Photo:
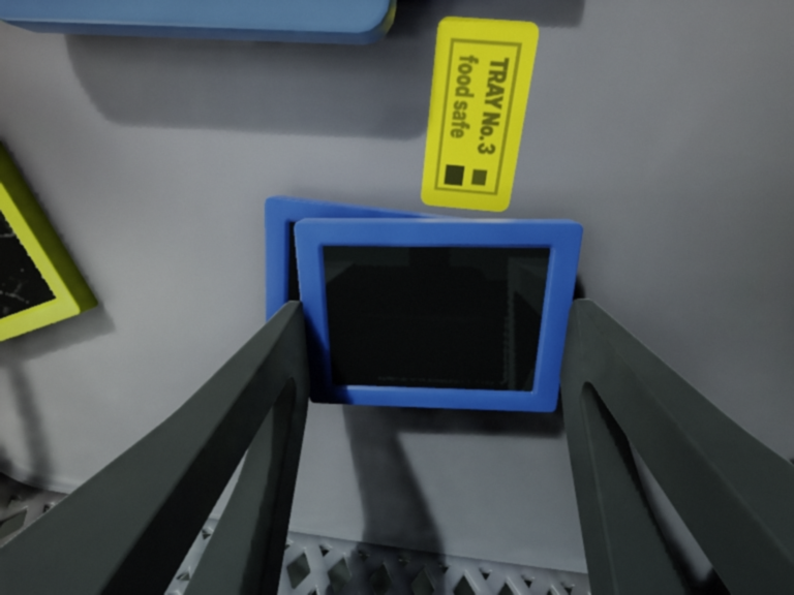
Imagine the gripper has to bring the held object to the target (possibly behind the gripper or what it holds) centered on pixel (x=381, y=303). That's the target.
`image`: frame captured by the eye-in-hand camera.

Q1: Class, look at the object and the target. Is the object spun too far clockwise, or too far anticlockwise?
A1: anticlockwise
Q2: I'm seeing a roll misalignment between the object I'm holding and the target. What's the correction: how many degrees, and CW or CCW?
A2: 7° CW
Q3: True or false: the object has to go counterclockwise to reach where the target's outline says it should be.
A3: False.
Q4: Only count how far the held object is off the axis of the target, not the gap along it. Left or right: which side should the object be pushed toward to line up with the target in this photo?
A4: left
